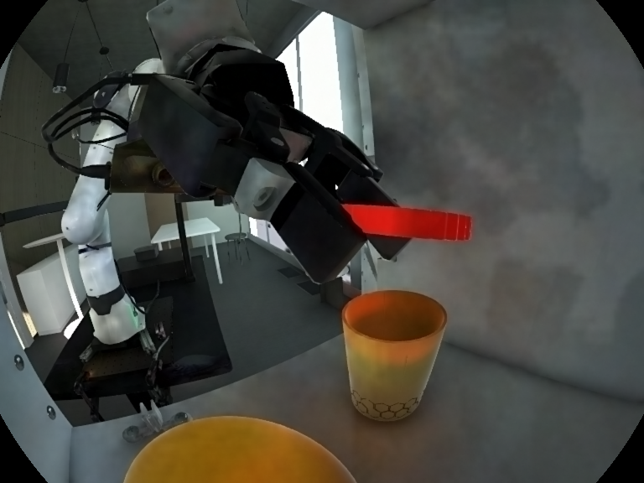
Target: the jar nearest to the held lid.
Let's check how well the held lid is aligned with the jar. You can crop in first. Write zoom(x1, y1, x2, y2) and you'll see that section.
zoom(250, 120, 510, 380)
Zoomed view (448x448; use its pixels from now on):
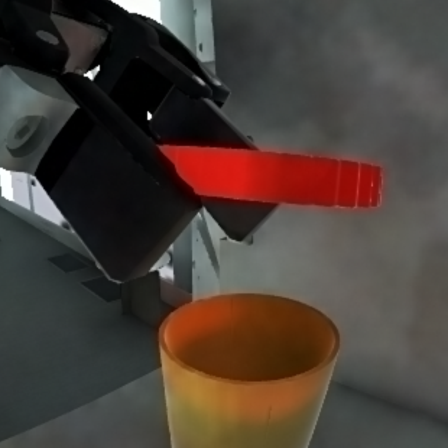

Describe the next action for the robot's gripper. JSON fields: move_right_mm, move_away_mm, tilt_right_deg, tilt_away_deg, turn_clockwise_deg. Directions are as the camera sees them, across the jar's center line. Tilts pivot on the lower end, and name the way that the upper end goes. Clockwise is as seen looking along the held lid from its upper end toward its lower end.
{"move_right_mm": -1.0, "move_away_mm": 5.3, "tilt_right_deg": -5, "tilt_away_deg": -8, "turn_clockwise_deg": 0}
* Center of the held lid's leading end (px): (259,192)
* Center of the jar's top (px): (250,330)
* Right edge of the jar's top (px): (340,332)

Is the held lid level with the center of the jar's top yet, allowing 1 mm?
No
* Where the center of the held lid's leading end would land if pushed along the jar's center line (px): (253,341)
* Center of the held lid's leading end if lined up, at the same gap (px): (255,187)
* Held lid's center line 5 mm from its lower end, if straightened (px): (259,168)
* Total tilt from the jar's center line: 9 degrees
